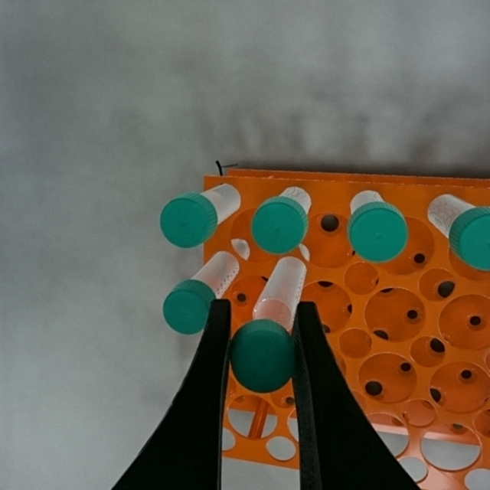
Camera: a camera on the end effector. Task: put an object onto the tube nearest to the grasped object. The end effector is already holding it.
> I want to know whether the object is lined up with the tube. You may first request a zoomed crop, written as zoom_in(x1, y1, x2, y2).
zoom_in(190, 280, 330, 420)
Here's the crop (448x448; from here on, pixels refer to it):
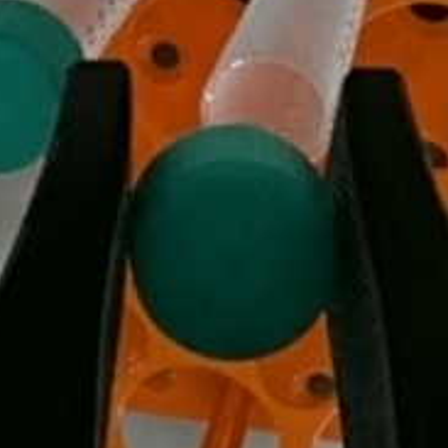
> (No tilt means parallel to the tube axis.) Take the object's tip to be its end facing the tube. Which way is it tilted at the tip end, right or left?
left
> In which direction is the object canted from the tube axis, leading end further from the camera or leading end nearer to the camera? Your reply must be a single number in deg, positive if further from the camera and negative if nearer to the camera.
13
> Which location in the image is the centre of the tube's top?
(267, 115)
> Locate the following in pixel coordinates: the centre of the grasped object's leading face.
(230, 225)
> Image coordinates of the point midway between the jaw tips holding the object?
(231, 107)
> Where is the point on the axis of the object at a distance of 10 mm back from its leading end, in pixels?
(233, 258)
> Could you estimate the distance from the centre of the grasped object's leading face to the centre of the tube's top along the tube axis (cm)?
2.8 cm
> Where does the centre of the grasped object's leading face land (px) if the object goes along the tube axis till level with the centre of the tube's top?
(269, 116)
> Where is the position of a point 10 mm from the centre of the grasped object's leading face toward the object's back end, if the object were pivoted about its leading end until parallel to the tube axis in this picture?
(213, 273)
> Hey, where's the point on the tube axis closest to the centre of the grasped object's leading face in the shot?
(227, 224)
